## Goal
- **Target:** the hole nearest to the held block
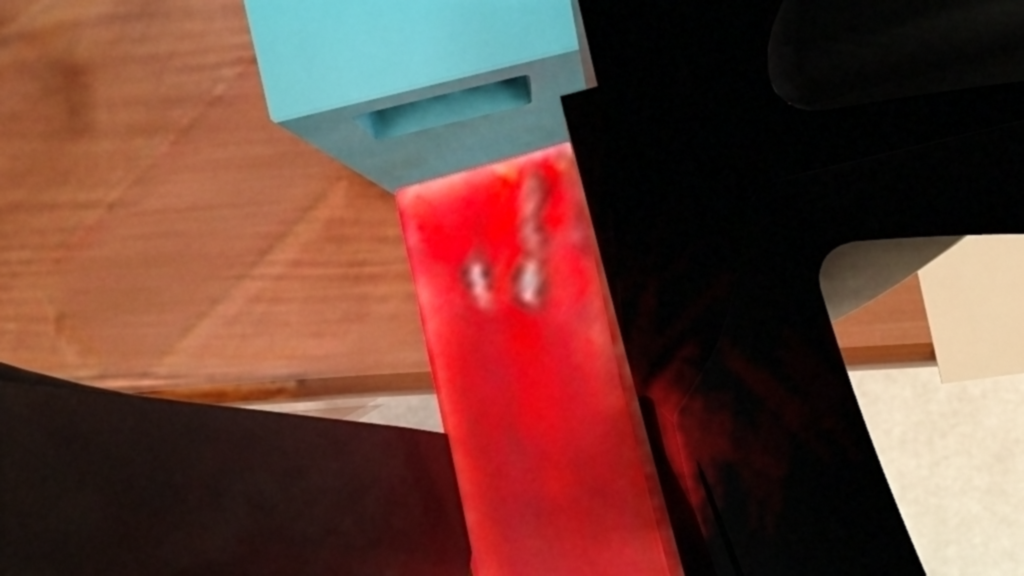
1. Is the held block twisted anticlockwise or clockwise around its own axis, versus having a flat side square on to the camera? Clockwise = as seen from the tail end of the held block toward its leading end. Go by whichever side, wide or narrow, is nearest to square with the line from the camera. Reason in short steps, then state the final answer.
Across its leading end, its midline runs from (410, 195) to (580, 148)
Square to the camera, that would run from (405, 192) to (580, 153)
So it's rolled about 11° anticlockwise
Answer: anticlockwise
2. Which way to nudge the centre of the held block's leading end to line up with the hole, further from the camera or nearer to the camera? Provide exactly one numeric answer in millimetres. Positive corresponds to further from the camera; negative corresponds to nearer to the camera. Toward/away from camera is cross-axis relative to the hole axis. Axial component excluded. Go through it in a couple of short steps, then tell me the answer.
Leading end at (492, 172), hole at (447, 109)
Gap along the axis ≈ 13.7 mm
Pushed straight in, it lands at (473, 85)
Its miss has a component of 17.8 px nearer to the camera
Scale that way ≈ 1.89 px/mm
Offset = 17.8 / 1.89 = 9.4 mm
Answer: 9.4
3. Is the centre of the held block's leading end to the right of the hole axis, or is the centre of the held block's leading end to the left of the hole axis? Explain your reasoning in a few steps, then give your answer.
Leading end at (492, 172), hole at (447, 109)
Gap along the axis ≈ 13.7 mm
Pushed straight in, it lands at (473, 85)
Its miss has a component of 30.4 px to the right
Scale that way ≈ 6.26 px/mm
Offset = 30.4 / 6.26 = 4.9 mm
Answer: right
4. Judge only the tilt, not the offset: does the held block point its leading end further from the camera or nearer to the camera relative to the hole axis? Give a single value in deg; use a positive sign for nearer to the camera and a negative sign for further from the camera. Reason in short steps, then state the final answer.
Leading end at (492, 172)
50 mm back along its center line: (564, 499)
If it were straight, that would be at (565, 492)
The difference has a component of 7.2 px nearer to the camera
At about 2.16 px/mm, that's 7.2 / 2.16 = 3.3 mm
Its tail end leans asin(3.3 / 50) = 4° that way, so its leading end points further from the camera
Answer: -4
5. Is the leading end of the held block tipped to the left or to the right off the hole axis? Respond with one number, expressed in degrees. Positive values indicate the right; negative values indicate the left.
0
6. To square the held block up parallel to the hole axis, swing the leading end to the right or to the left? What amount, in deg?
0°
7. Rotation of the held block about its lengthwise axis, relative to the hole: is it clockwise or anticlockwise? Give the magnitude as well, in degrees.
anticlockwise, 9°
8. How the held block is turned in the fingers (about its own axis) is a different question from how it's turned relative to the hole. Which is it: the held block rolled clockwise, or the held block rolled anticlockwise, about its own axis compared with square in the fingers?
anticlockwise
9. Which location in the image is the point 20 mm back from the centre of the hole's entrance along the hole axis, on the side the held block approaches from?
(473, 226)
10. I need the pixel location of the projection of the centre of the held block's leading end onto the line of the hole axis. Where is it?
(465, 189)
